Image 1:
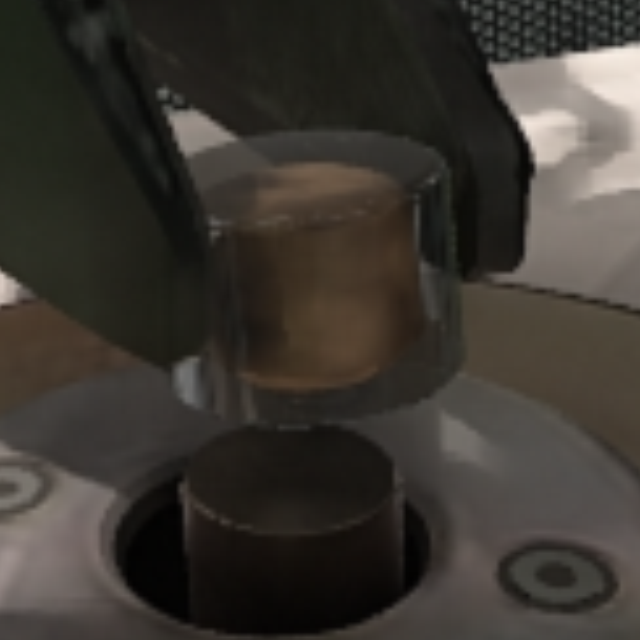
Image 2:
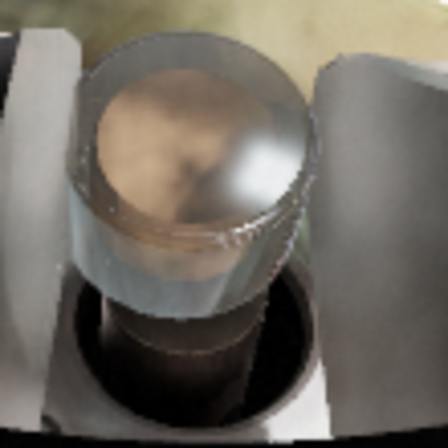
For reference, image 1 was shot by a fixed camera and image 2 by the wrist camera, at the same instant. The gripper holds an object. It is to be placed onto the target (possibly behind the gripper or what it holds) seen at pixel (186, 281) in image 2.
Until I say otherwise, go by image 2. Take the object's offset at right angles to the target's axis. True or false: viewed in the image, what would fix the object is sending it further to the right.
True

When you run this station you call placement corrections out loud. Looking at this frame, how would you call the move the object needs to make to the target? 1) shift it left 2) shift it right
2

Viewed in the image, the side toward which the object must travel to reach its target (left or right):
Right

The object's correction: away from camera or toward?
Toward the camera.

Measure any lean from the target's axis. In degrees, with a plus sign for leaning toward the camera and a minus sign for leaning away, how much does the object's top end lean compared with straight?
+5°

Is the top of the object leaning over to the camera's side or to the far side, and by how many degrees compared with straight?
To the camera's side, 5 degrees.
